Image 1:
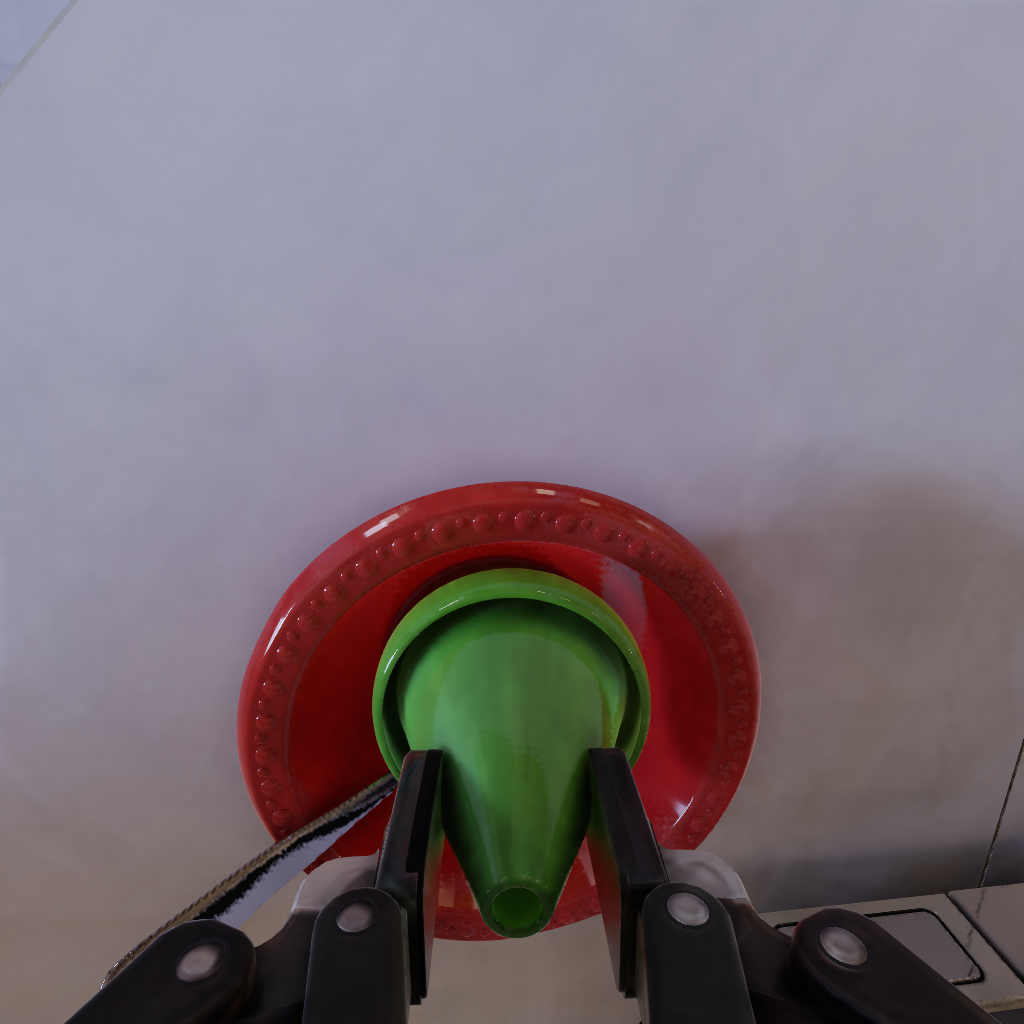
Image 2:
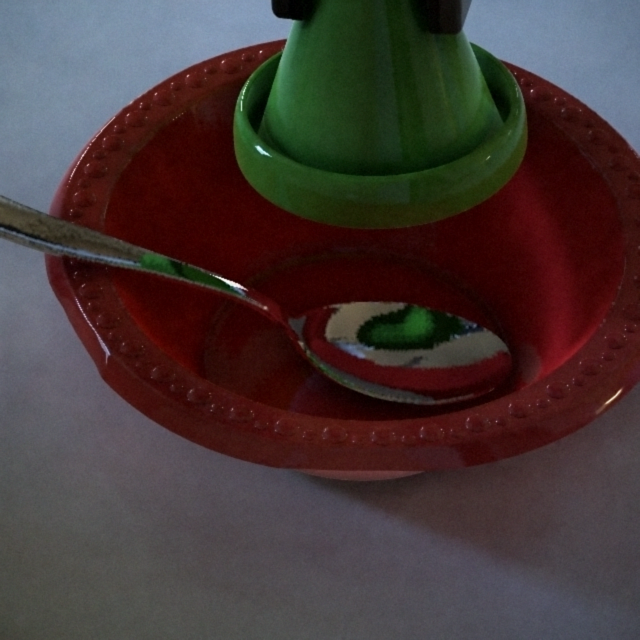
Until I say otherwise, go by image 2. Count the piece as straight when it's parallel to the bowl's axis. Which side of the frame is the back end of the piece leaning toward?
Left
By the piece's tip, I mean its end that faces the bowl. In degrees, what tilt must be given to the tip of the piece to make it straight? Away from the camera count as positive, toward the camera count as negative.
+5°
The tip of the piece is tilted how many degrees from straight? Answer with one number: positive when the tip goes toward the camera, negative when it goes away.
+5°
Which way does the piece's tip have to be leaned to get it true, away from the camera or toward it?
Away
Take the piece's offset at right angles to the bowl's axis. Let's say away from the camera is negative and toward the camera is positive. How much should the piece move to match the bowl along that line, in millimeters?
+22 mm
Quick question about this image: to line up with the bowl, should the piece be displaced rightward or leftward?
It should be displaced leftward.
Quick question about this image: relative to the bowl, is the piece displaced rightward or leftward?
It's displaced rightward.
